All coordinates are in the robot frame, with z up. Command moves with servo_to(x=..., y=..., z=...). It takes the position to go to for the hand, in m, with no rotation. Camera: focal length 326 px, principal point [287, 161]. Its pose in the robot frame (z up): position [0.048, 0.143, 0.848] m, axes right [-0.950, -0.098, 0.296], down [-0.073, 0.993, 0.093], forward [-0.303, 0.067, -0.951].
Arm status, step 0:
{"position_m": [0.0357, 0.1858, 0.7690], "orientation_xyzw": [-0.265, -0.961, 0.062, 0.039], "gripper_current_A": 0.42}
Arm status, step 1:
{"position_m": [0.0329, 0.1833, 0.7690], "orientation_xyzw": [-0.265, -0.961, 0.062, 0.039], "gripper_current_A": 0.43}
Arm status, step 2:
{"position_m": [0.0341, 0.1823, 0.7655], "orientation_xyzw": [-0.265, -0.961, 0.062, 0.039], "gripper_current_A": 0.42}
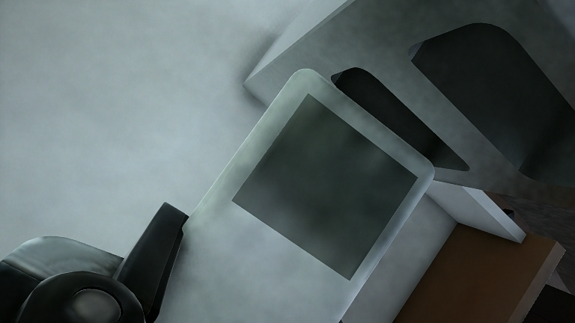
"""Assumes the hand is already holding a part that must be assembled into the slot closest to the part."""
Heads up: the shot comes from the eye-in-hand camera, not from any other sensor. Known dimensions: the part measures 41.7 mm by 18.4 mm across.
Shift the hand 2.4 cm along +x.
servo_to(x=0.0581, y=0.1823, z=0.7655)
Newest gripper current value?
0.42 A
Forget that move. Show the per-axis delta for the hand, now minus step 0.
[-0.0016, -0.0035, -0.0035]
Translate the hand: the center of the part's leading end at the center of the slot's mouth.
servo_to(x=0.0225, y=0.1821, z=0.7638)
